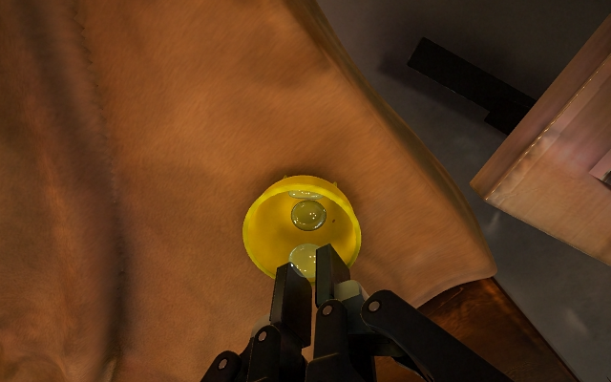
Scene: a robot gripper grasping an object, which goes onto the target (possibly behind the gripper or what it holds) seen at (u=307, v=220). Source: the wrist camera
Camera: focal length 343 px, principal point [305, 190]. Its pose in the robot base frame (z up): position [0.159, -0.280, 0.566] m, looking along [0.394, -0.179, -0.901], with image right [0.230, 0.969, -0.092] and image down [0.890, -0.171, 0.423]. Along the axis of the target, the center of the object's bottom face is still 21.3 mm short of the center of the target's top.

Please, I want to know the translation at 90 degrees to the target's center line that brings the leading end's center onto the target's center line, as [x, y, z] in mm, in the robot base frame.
[-9.7, -0.3, 0.0]

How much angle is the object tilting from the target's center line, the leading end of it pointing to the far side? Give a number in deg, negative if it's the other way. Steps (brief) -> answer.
Leading end at [308, 257]
10 mm back along its center line: [307, 270]
If it were straight, that would be at [307, 269]
The difference has a component of 0.7 px to the far side
At about 1.64 px/mm, that's 0.7 / 1.64 = 0.4 mm
Its rear end leans asin(0.4 / 10) = 2° that way, so its leading end points to the near side
Answer: -2

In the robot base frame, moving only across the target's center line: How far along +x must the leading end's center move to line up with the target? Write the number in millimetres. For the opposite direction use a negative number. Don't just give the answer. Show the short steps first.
Move right ≈ -3.7 mm, along [0.35, 0.94, 0.00]
Move to the far side ≈ -9.0 mm, along [0.94, -0.35, 0.00]
x: -3.7 × 0.35 + -9.0 × 0.94 = -9.8 mm
Answer: -9.8

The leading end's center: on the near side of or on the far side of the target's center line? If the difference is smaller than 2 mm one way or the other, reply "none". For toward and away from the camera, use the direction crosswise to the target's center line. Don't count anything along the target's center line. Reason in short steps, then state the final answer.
Leading end at [308, 257], target at [307, 220]
Gap along the axis ≈ 21.3 mm
Pushed straight on, it lands at [312, 235]
Its miss has a component of 13.6 px to the far side
Scale that way ≈ 1.52 px/mm
Offset = 13.6 / 1.52 = 8.9 mm
Answer: Far side

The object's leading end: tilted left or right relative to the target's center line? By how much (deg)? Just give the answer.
Left, 1°

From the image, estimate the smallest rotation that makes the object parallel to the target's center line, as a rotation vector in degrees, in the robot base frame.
[0, -3, 0]

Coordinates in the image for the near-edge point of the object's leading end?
[311, 241]

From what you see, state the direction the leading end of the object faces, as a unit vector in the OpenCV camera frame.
[0.08, -0.46, 0.88]

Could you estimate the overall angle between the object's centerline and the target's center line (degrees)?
3°
